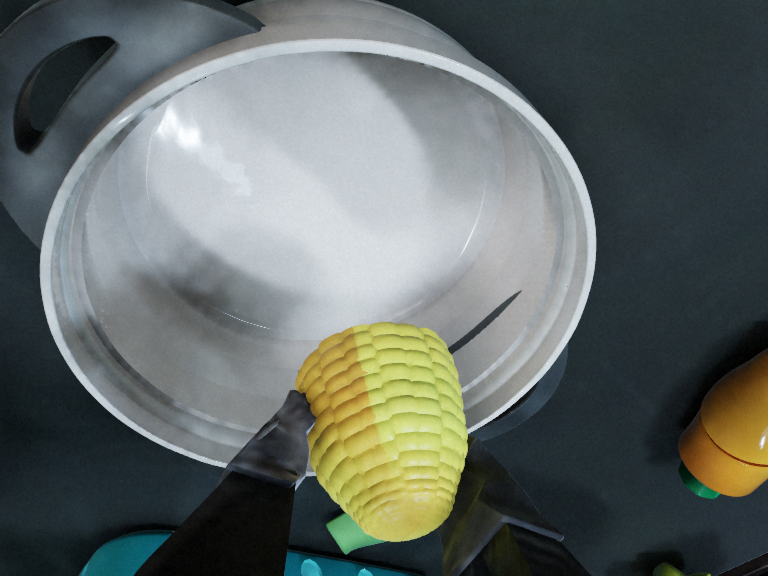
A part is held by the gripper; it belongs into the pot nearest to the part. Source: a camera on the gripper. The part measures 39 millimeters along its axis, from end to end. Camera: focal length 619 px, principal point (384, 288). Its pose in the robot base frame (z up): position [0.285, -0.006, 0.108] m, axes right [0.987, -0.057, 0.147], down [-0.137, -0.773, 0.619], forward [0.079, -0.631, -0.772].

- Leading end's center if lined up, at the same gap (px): (336, 320)
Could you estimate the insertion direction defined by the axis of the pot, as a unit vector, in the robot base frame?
[0.00, 0.00, -1.00]
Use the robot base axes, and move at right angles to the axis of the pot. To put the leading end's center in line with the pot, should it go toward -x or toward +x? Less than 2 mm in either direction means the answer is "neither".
-x
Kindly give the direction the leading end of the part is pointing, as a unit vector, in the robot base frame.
[-0.04, 0.09, -1.00]
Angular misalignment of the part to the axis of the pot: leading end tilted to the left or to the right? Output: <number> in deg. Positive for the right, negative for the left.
-2
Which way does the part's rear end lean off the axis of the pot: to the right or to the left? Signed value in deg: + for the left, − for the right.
-2
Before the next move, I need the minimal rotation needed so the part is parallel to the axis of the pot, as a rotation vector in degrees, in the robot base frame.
[-5, -2, 0]
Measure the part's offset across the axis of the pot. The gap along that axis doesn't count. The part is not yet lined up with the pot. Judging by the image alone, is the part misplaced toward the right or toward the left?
Toward the right
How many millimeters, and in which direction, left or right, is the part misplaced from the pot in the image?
6.3 mm, right
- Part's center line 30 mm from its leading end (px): (399, 487)
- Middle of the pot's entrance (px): (336, 315)
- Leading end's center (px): (373, 371)
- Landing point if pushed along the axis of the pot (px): (372, 366)
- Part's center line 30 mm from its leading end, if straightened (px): (393, 481)
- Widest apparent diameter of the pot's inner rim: 537 px
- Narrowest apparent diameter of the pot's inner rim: 416 px
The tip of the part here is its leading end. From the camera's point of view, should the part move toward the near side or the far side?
Toward the near side.
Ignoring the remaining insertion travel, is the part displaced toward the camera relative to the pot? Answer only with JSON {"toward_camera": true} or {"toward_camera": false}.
{"toward_camera": false}
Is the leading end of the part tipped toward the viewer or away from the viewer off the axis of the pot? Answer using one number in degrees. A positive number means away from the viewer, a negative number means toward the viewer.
-5
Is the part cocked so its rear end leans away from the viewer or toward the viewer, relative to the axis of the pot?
Away
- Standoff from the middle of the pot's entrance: 1.8 mm
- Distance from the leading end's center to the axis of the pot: 18.7 mm
